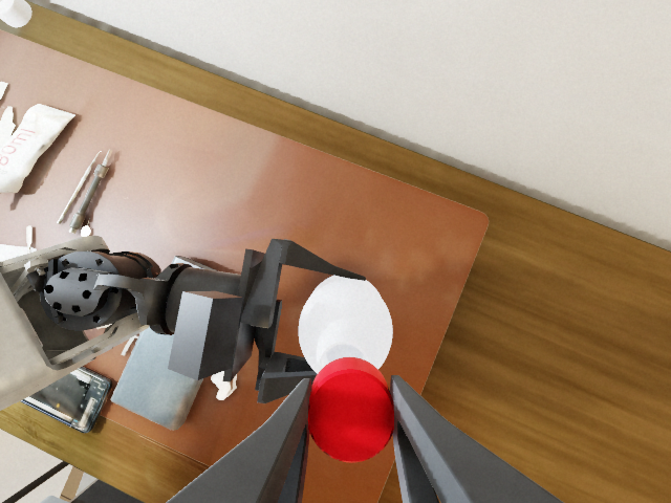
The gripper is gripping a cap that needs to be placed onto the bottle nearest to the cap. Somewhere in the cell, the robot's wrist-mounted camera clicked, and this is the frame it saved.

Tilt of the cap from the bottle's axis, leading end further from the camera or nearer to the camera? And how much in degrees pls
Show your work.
Leading end at [349, 397]
10 mm back along its center line: [350, 409]
If it were straight, that would be at [350, 409]
The difference has a component of 0.5 px nearer to the camera
At about 2.9 px/mm, that's 0.5 / 2.9 = 0.2 mm
Its back end leans asin(0.2 / 10) = 1° that way, so its leading end points further from the camera
Answer: 1° further
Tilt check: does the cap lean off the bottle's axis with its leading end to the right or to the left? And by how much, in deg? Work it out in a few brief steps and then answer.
Leading end at [349, 397]
10 mm back along its center line: [350, 409]
If it were straight, that would be at [350, 409]
The difference has a component of 0.5 px to the right
At about 2.8 px/mm, that's 0.5 / 2.8 = 0.2 mm
Its back end leans asin(0.2 / 10) = 1° that way, so its leading end points to the left
Answer: 1° left
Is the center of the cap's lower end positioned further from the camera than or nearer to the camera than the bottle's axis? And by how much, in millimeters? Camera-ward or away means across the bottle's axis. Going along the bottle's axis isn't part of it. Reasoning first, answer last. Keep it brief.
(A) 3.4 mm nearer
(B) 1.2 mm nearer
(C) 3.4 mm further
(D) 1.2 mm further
Leading end at [349, 397], bottle at [344, 367]
Gap along the axis ≈ 24.3 mm
Pushed straight on, it lands at [349, 374]
Its miss has a component of 7.3 px further from the camera
Scale that way ≈ 2.14 px/mm
Offset = 7.3 / 2.14 = 3.4 mm
Answer: C
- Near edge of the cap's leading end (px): [349, 356]
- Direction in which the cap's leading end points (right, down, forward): [0.02, 0.09, 1.00]
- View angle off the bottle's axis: 18°
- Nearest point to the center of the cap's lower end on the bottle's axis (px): [343, 388]
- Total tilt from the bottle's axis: 1°
